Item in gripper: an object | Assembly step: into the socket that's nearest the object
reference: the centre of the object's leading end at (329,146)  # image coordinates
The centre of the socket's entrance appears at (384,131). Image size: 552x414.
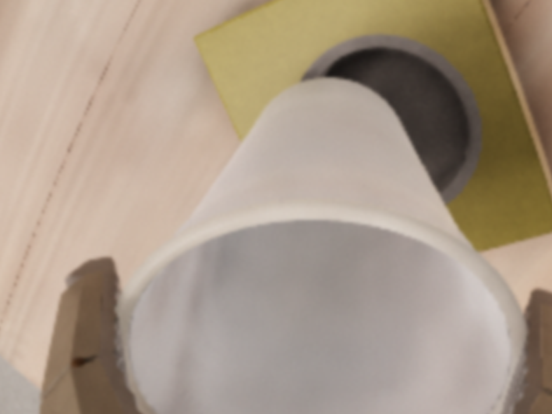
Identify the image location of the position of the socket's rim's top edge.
(386,47)
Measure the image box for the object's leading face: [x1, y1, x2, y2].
[254, 77, 403, 208]
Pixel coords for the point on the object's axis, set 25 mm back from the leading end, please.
(327,177)
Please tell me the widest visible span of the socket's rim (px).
170 px
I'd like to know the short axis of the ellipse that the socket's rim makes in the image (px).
156 px
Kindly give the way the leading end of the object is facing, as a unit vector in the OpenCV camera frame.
[0.01, -0.50, 0.86]
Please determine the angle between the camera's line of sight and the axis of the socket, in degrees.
22°
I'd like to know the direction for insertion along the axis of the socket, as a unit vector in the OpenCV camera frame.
[0.28, -0.37, 0.89]
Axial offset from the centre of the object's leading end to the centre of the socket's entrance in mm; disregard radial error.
Can't tell exactly at this size: roughly 0 to 21 mm. A closer look would settle it.
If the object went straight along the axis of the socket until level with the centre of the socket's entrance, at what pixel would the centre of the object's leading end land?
(335,138)
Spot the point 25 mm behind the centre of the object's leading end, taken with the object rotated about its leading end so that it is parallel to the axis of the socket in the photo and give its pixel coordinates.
(310,168)
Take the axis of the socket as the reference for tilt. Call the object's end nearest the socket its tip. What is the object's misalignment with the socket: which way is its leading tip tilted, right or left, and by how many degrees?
Left, 15 degrees
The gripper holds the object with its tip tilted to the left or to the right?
The tip is tilted to the left.
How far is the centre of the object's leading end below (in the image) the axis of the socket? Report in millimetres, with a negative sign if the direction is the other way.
5
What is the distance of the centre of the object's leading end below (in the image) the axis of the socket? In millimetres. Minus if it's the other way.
5
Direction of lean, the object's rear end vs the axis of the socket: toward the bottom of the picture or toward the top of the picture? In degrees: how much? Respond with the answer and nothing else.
Down, 7°
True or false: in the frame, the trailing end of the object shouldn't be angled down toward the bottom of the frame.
True
